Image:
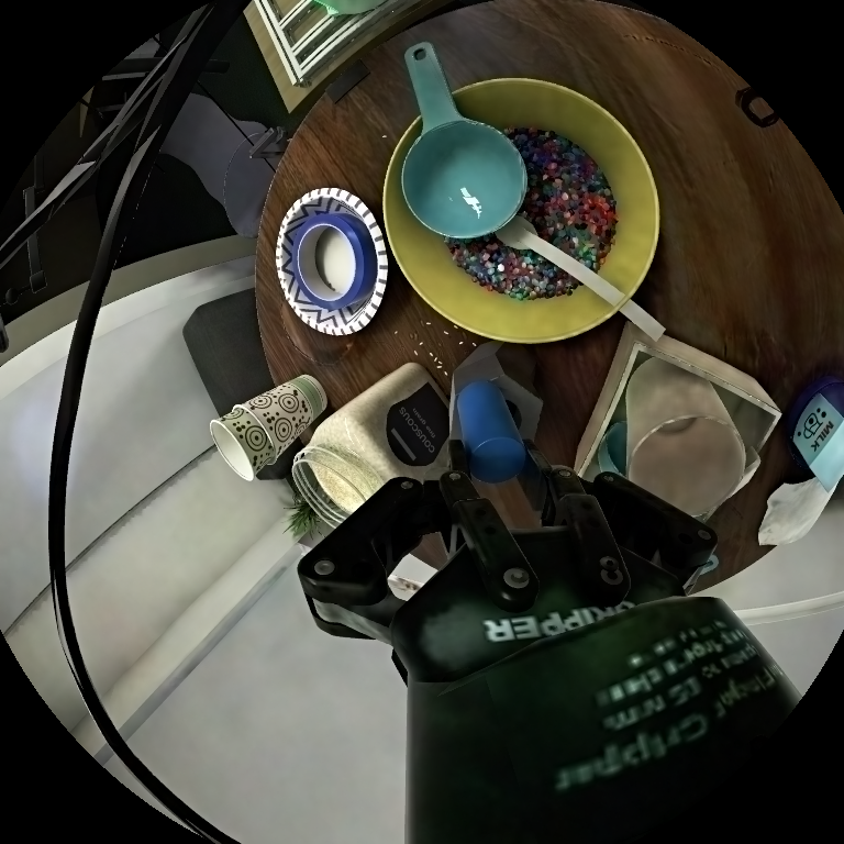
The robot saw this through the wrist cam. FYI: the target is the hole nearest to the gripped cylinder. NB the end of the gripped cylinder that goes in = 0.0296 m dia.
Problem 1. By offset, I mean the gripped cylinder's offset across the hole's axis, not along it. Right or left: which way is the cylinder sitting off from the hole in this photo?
left
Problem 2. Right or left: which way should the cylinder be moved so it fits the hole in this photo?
right
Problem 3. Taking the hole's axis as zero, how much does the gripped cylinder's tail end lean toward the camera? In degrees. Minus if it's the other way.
-4.1
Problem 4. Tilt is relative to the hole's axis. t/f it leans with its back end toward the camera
false
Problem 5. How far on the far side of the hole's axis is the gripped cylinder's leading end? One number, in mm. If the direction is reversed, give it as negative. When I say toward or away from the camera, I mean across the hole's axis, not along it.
-18.6
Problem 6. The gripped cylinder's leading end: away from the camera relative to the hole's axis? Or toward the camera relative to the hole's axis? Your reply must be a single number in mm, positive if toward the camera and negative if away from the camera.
18.6
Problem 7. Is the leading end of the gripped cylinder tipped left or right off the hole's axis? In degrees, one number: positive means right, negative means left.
-2.2
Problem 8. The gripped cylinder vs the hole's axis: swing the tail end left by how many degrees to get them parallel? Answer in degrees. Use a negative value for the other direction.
2.2
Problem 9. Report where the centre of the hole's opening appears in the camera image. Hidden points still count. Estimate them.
(496, 421)
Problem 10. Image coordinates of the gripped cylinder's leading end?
(480, 401)
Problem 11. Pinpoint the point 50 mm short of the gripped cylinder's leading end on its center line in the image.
(494, 450)
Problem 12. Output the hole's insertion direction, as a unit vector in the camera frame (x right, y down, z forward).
[0.06, -0.50, 0.87]
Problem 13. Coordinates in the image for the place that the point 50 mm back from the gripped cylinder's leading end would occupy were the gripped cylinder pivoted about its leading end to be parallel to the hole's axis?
(489, 445)
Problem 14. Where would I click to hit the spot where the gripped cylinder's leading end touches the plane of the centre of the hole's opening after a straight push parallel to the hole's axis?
(479, 400)
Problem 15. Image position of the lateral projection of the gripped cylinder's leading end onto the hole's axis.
(496, 423)
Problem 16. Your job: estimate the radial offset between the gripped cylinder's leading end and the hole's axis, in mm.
19.8 mm
